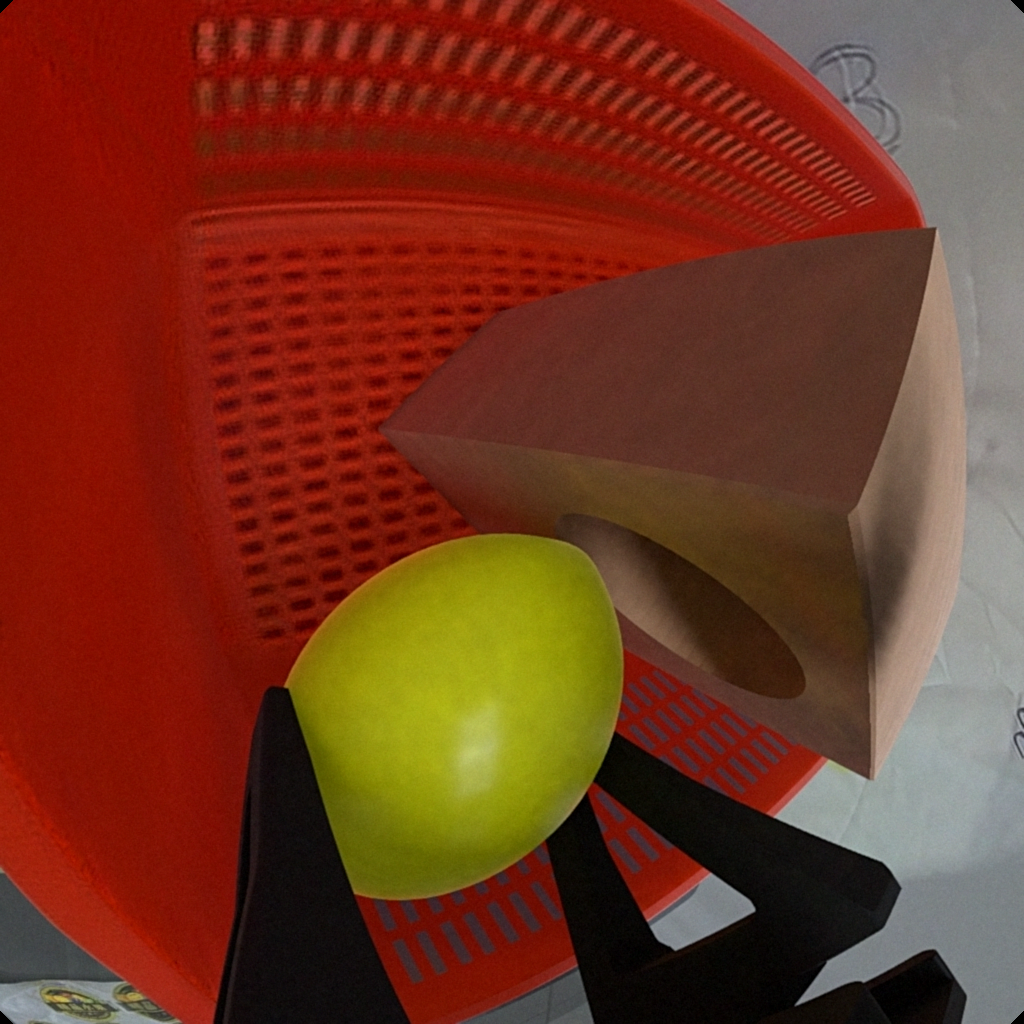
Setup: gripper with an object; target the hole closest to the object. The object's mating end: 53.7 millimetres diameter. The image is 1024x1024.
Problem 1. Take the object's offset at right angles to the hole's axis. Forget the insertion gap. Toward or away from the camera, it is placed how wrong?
Too much toward the camera
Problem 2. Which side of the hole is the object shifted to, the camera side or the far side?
The camera side, 5.8 mm.
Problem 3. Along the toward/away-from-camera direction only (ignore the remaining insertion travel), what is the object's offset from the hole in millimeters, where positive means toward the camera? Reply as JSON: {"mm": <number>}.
{"mm": 5.8}
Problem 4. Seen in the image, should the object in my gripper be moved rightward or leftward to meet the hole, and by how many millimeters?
Rightward, 20.8 mm
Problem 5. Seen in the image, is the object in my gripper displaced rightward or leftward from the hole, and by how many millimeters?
Leftward, 20.8 mm
